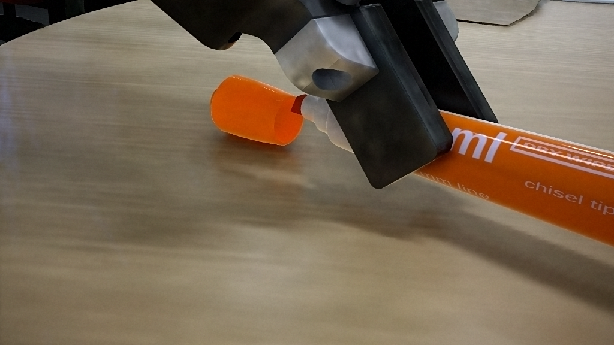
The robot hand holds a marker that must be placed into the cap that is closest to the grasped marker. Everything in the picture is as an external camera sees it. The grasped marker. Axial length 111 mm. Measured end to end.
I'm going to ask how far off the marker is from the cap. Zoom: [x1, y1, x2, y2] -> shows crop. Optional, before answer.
[250, 40, 370, 160]
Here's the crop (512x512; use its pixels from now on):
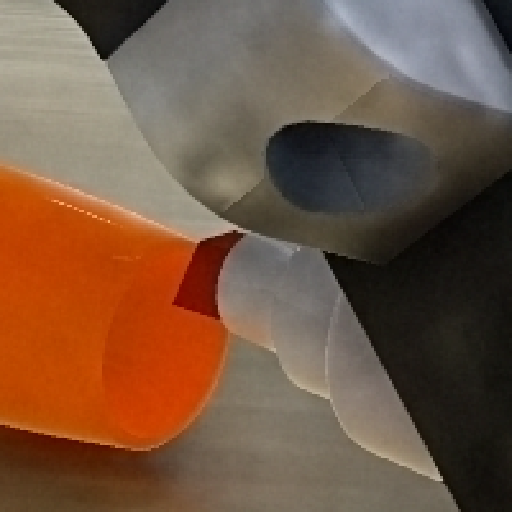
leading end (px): (190, 278)
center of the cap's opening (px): (164, 345)
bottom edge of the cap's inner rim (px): (138, 436)
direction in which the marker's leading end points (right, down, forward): [-0.72, -0.29, 0.63]
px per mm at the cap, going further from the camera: 8.9
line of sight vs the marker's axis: 48°
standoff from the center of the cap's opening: 0.0019 m
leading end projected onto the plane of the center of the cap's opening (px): (168, 271)
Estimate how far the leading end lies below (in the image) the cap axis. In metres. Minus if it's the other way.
-0.0049
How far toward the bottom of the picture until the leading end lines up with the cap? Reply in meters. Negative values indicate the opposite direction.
0.0049
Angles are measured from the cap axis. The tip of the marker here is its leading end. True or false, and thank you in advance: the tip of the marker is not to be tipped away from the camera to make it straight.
True
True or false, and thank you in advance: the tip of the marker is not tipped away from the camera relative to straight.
False
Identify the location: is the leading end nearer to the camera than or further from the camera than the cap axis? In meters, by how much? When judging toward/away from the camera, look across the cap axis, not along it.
0.0019 m nearer
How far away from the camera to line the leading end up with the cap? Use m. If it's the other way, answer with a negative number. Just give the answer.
0.0019
